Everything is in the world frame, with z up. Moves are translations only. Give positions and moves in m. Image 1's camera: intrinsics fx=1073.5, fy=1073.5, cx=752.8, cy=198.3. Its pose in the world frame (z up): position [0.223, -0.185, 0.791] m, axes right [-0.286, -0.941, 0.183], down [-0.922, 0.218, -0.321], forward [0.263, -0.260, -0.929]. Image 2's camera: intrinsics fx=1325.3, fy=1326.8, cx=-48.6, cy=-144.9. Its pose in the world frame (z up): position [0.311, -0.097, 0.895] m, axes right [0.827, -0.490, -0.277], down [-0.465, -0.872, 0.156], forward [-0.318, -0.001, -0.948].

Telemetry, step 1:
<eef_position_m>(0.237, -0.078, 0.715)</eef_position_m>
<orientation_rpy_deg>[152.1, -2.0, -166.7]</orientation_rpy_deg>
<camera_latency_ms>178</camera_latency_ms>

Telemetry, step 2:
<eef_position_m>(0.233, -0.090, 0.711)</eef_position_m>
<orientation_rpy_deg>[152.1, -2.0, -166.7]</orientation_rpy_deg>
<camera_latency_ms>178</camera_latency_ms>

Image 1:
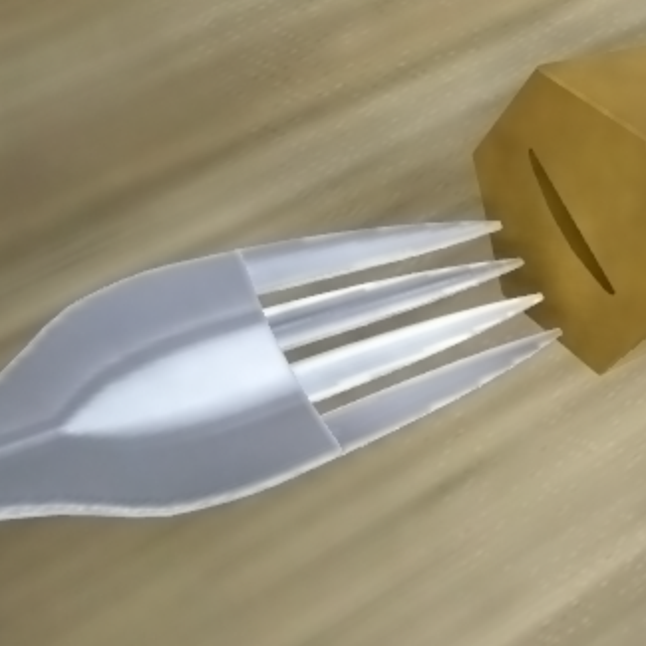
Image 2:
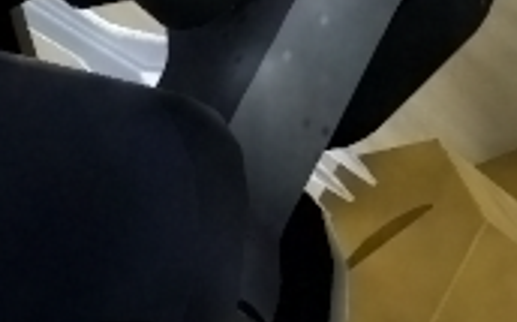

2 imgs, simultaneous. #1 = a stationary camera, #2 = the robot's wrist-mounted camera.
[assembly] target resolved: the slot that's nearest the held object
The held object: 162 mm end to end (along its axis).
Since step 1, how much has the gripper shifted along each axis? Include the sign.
(-0.004, -0.012, -0.004)
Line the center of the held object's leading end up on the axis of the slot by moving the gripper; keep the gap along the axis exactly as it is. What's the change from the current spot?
(0.004, -0.003, 0.006)
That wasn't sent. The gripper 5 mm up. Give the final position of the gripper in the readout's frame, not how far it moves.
(0.233, -0.090, 0.716)
